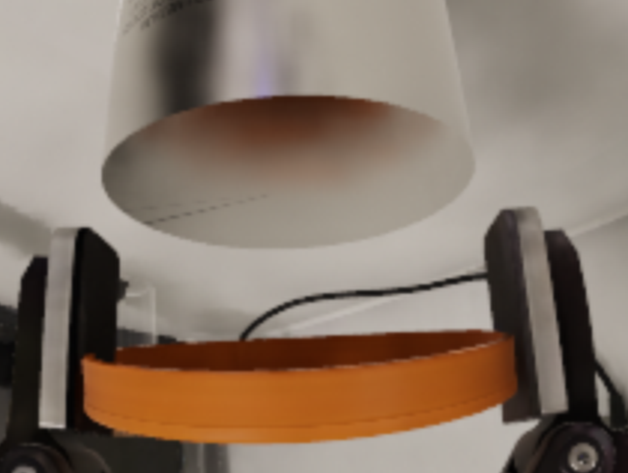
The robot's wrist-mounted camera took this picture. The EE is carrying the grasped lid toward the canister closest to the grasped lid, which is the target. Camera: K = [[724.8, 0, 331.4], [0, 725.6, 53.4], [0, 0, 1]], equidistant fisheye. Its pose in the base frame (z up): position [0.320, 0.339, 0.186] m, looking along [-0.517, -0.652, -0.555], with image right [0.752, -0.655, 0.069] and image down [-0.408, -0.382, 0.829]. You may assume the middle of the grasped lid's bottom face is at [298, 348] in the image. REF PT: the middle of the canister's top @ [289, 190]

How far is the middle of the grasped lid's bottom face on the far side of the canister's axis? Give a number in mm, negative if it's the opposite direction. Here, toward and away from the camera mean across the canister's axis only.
0.7

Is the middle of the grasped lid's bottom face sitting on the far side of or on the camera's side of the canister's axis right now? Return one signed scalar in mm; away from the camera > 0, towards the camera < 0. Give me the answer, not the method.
0.7

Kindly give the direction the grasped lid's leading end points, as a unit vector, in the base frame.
[0.17, 0.19, -0.97]

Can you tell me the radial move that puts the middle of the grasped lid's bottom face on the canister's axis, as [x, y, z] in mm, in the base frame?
[0.4, 0.6, 0.0]

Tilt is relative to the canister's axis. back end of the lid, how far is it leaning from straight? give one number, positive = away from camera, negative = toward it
+15°

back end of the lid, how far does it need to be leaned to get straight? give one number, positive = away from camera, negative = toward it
-15°

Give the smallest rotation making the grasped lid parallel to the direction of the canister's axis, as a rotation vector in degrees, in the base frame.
[-11, 10, 0]
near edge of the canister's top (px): [284, 94]
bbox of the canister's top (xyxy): [101, 94, 475, 249]
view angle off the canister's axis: 67°
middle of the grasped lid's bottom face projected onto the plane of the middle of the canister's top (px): [289, 191]
